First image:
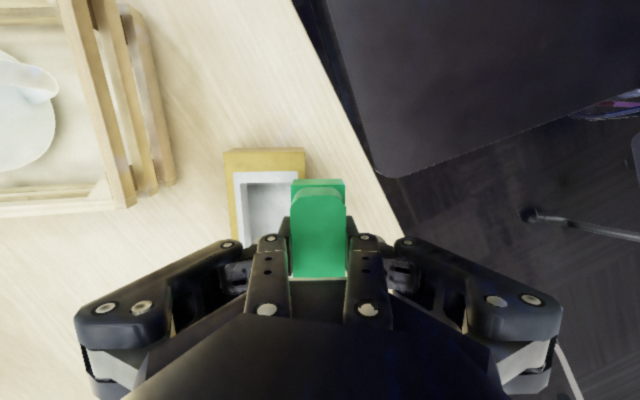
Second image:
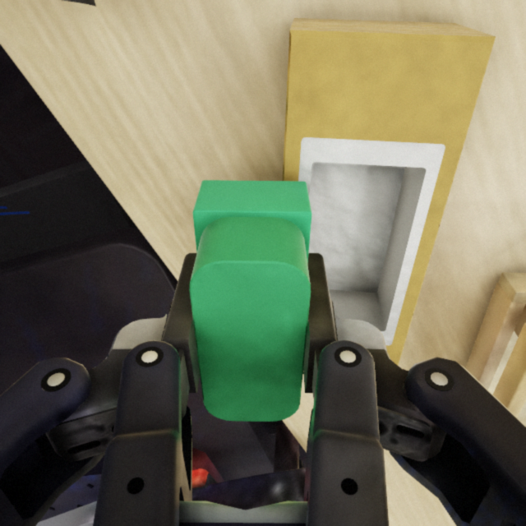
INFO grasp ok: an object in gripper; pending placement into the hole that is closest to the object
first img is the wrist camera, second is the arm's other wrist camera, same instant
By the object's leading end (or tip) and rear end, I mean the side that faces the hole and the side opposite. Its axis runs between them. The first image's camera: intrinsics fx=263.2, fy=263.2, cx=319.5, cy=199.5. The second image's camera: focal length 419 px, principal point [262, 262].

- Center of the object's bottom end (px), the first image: [318, 225]
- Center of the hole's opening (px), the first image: [269, 230]
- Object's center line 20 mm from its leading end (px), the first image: [318, 237]
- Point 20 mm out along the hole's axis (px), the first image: [266, 242]
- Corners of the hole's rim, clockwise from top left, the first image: [239, 183], [292, 182], [295, 271], [247, 274]
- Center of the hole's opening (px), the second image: [353, 257]
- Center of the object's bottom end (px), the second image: [254, 266]
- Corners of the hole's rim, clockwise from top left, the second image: [312, 161], [426, 167], [385, 331], [297, 324]
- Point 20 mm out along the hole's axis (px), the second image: [358, 294]
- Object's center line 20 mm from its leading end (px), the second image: [252, 306]
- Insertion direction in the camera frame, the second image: [0.09, -0.56, 0.82]
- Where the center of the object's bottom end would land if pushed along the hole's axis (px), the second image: [256, 259]
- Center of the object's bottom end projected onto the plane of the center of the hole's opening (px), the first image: [317, 223]
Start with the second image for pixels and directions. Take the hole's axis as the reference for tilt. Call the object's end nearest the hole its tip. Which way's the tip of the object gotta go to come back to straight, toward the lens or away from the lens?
Away
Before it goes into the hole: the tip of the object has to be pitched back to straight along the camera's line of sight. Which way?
Away from the lens
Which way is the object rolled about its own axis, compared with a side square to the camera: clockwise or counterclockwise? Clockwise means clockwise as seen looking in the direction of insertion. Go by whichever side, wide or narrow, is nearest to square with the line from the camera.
Counterclockwise
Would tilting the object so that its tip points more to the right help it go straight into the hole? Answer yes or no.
yes
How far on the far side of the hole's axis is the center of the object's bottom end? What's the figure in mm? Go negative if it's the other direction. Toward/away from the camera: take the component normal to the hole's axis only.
1.8
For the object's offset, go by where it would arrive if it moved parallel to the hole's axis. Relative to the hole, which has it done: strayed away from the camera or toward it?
away
